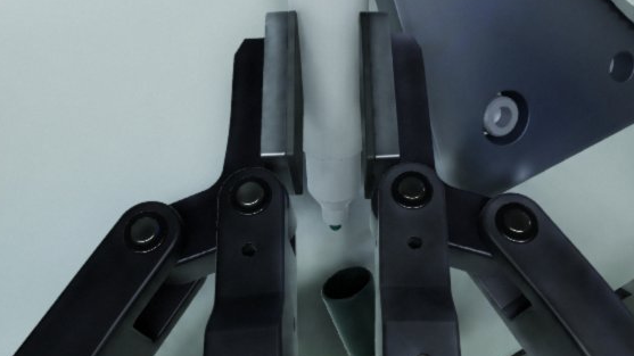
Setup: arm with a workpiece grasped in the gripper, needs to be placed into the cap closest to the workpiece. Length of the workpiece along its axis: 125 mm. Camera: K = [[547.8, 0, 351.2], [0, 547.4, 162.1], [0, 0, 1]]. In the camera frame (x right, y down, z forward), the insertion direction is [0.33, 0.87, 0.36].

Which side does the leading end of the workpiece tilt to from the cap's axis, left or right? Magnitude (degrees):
Left, 16 degrees

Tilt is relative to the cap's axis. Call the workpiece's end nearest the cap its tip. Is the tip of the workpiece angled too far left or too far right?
Too far left

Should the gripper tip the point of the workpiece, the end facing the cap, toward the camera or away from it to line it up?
Toward the camera

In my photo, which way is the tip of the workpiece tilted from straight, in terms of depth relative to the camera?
Away from the camera

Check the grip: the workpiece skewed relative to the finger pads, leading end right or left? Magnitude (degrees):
Left, 1 degree

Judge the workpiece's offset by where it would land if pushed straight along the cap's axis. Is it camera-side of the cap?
No.

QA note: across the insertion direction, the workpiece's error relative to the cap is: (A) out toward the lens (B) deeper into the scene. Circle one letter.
B

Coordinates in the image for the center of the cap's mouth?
(346, 282)

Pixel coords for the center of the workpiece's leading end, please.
(335, 228)

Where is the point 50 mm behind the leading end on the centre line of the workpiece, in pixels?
(331, 75)

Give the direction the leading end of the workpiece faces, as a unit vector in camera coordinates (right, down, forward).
[0.00, 0.83, 0.56]

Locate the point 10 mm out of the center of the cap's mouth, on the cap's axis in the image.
(335, 256)

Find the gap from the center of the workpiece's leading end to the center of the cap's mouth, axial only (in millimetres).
17.9 mm

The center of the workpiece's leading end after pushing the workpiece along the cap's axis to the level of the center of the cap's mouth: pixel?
(355, 276)

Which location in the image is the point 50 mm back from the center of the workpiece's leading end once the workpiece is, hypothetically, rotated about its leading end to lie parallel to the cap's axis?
(270, 73)
